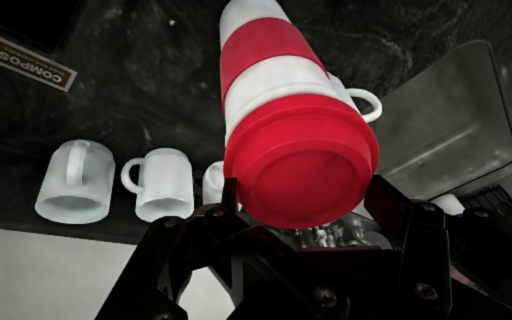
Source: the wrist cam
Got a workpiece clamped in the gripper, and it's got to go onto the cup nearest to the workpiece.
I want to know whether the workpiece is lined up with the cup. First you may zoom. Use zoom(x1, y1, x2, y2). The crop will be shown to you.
zoom(180, 20, 410, 250)
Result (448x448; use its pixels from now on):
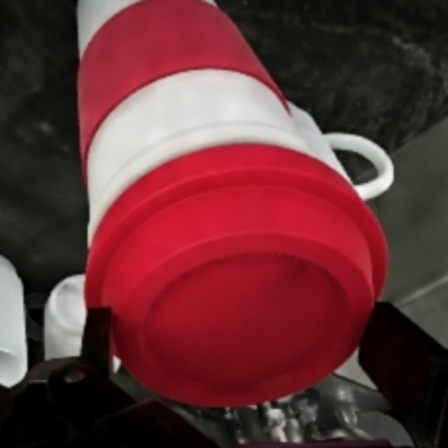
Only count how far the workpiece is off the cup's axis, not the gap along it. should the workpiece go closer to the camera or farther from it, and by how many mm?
farther from the camera, 2.1 mm
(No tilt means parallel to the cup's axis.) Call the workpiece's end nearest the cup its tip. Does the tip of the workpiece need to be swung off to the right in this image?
No.
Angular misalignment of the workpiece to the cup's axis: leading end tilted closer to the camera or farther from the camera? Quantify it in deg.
Farther, 14°
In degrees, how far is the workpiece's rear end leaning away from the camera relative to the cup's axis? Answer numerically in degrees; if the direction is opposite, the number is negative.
-14
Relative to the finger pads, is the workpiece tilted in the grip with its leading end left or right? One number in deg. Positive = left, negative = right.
0
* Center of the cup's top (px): [214, 237]
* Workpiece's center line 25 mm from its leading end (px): [240, 323]
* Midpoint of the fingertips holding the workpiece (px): [232, 319]
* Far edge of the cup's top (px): [234, 298]
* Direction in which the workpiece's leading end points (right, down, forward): [-0.04, -0.66, 0.75]
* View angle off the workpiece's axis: 43°
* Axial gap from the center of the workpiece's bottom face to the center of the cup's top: 16.1 mm
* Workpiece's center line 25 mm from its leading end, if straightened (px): [248, 332]
